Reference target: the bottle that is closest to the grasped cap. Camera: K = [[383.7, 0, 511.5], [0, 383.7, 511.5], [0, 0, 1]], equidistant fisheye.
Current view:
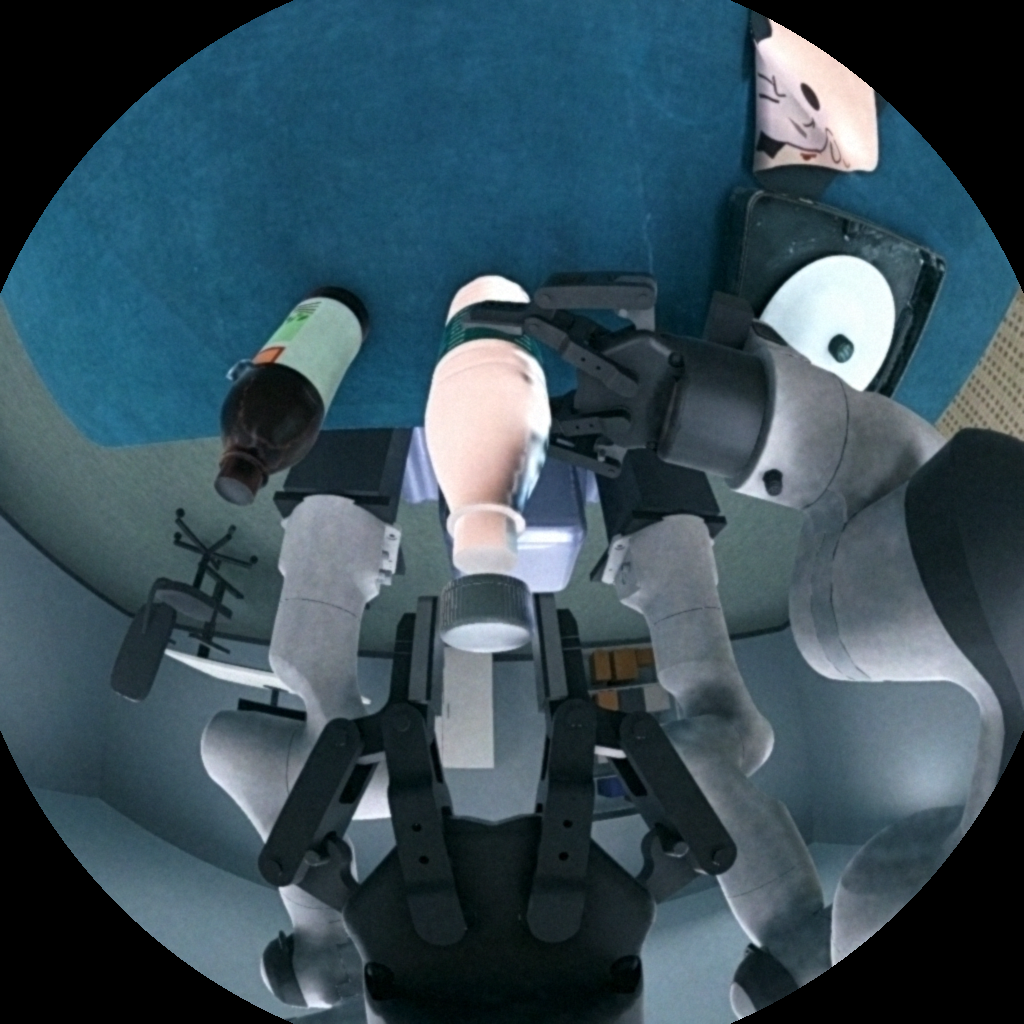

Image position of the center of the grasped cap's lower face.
(486, 594)

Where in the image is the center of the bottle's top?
(485, 562)

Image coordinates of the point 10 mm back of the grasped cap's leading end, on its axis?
(487, 620)

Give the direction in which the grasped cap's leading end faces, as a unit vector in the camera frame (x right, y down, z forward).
[-0.05, -0.78, 0.62]

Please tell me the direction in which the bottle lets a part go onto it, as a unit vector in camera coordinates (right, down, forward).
[-0.03, -0.81, 0.58]

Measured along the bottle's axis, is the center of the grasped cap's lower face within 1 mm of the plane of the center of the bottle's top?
No

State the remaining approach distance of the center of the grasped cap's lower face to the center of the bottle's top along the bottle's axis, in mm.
14.8 mm

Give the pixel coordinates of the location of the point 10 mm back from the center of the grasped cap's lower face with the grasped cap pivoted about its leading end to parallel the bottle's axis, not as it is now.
(486, 620)

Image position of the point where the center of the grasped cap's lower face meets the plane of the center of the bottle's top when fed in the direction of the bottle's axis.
(486, 558)

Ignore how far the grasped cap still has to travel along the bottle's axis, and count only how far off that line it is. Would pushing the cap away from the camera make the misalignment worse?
No

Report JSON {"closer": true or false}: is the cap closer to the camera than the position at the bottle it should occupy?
{"closer": true}

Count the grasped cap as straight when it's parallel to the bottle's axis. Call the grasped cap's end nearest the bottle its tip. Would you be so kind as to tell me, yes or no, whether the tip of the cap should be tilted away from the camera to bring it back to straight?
No

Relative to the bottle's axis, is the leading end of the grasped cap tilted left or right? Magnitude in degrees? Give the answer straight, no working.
1° left

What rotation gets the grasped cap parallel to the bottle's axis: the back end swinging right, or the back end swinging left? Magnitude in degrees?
1° left
